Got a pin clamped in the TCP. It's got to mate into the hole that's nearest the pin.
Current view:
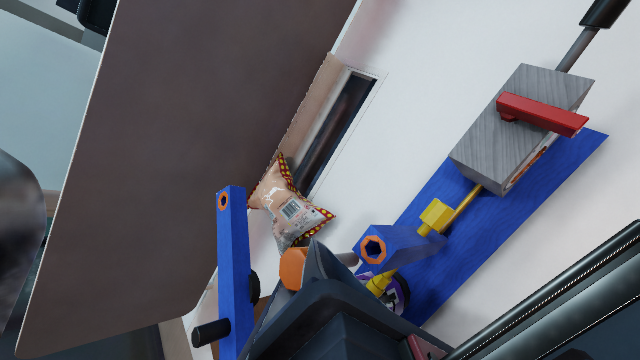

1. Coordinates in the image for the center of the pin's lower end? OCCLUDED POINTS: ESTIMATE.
[355, 258]
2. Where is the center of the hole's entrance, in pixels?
[372, 249]
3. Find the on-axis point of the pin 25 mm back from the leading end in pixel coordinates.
[338, 261]
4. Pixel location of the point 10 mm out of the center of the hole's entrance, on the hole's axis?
[366, 250]
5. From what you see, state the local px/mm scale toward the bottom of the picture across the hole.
1.4
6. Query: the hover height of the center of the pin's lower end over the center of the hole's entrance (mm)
6.0
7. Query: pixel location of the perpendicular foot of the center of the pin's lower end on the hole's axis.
[369, 250]
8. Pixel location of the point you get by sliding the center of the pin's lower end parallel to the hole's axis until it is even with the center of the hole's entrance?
[359, 258]
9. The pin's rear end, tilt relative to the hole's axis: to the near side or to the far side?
Near side
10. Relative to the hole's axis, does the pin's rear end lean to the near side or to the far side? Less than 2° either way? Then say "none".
Near side
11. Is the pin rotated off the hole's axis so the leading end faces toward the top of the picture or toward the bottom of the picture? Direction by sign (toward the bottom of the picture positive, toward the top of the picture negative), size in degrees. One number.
1
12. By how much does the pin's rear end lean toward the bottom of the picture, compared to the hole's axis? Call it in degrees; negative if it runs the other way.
-1
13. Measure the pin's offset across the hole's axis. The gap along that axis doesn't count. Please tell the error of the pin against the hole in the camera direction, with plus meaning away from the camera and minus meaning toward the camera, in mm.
+12.5 mm
